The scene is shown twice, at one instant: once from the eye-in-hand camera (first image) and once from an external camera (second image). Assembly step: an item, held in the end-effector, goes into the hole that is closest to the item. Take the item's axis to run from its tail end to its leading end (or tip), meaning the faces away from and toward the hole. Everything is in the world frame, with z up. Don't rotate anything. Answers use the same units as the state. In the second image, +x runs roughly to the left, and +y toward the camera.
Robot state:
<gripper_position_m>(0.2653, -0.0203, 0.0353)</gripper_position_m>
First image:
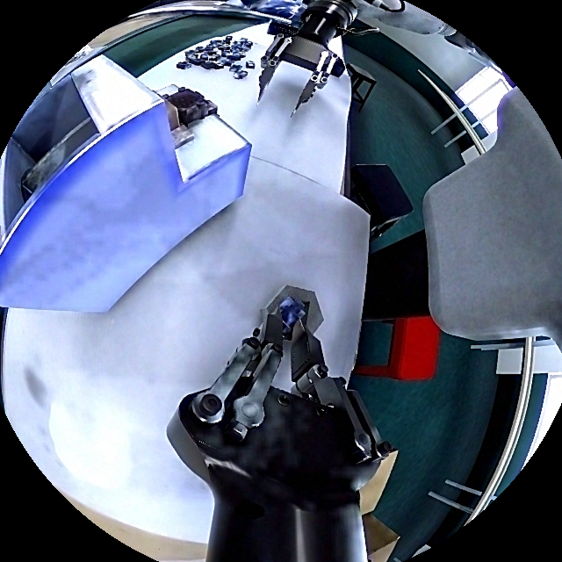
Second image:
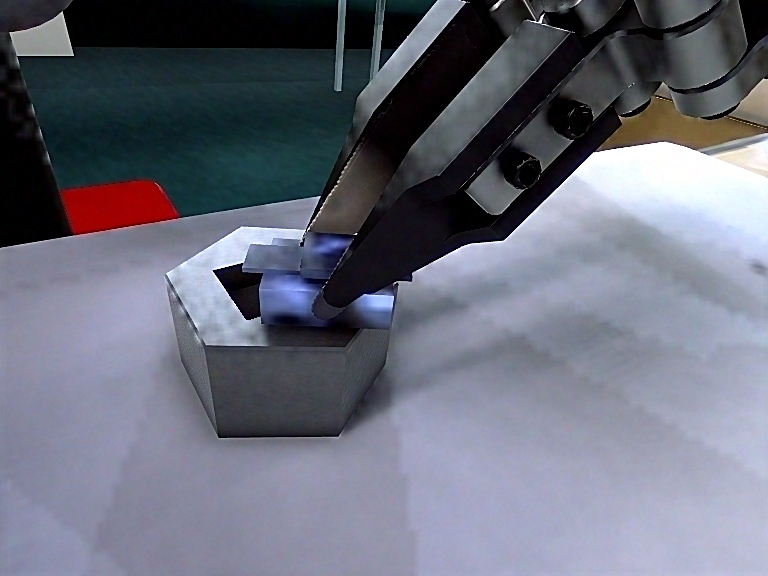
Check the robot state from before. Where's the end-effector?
(0.2653, -0.0203, 0.0353)
